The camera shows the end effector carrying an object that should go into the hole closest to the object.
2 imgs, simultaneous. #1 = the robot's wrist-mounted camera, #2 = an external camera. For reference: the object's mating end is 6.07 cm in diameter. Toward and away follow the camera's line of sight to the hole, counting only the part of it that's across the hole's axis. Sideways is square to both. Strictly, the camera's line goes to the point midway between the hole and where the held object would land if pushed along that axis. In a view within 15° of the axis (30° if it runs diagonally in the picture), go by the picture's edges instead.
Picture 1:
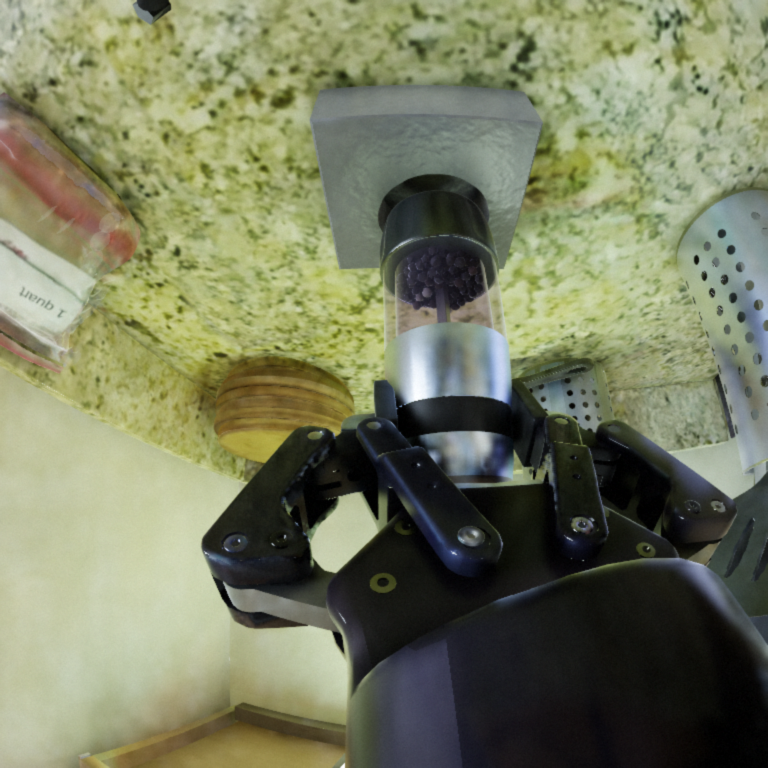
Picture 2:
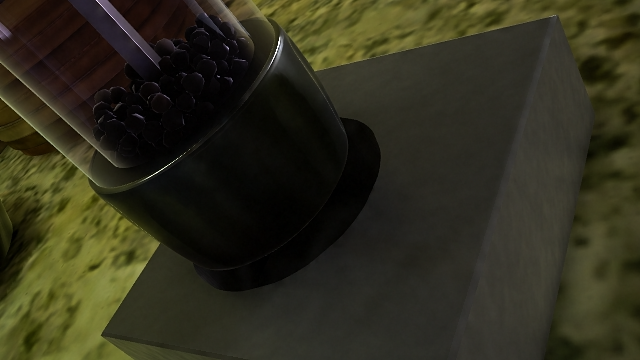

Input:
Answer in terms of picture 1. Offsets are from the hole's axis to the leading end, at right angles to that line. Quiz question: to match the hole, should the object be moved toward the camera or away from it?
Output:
Toward it

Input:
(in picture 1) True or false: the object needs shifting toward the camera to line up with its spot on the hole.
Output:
True

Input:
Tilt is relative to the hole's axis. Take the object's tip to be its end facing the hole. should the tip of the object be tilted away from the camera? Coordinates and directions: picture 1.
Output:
yes

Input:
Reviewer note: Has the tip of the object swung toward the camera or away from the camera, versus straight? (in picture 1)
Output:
The tip has swung 2° toward the camera.

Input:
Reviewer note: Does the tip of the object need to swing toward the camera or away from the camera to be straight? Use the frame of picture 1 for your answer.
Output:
The tip needs to swing 2° away from the camera.
